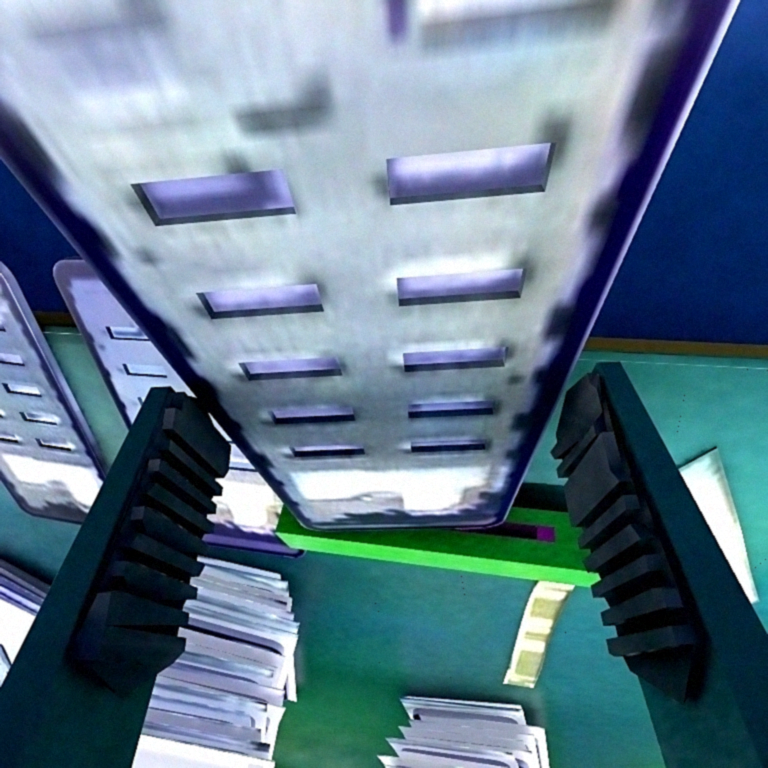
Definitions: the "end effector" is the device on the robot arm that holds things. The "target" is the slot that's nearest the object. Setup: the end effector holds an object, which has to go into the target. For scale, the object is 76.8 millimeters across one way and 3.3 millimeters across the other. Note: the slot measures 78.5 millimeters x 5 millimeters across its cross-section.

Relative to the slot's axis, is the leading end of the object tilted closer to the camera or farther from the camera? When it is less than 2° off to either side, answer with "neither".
neither
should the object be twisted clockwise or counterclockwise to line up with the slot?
clockwise
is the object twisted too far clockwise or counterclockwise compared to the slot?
counterclockwise
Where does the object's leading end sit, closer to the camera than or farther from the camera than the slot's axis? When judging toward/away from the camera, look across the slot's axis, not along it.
Closer
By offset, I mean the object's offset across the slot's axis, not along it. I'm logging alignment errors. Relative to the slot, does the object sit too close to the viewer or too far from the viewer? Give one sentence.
It sits too close to the viewer.
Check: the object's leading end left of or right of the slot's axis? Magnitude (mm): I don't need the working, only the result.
12.8 mm left
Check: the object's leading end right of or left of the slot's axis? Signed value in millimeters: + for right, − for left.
-12.8
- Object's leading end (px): (402, 525)
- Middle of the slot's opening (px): (434, 521)
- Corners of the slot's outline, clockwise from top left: (340, 504), (536, 526), (537, 539), (338, 516)
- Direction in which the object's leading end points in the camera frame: [0.09, 0.60, 0.79]
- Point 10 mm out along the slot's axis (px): (434, 512)
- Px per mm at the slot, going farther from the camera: 2.5
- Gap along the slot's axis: 1.8 mm
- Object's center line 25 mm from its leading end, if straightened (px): (398, 503)
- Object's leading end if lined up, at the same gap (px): (434, 519)
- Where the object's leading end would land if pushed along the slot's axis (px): (402, 527)
